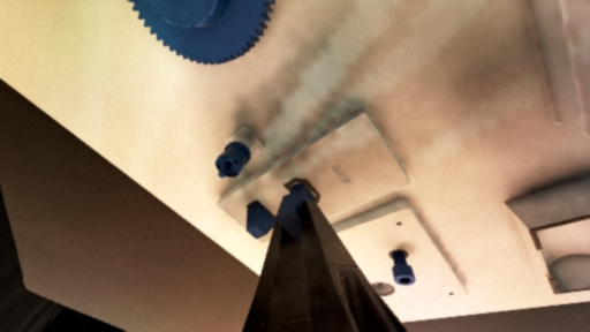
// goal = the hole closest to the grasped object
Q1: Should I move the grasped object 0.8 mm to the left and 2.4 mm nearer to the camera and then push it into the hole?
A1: Not yet. That move goes the wrong way. Swing the grasped object's rear end 2 deg to the right, pivoting on its leading end. Shift the grasped object 0.8 mm to the left and 2.4 mm further from the camera. Then slide it straight in.

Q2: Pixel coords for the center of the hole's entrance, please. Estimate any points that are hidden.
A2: (304, 192)

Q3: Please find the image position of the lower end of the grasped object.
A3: (305, 193)

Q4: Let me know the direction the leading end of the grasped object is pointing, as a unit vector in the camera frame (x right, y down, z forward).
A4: [0.21, -0.56, 0.80]

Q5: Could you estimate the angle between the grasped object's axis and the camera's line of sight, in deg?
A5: 43 deg

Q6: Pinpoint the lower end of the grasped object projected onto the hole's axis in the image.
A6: (303, 196)

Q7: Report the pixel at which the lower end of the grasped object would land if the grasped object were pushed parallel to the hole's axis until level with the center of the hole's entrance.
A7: (305, 189)
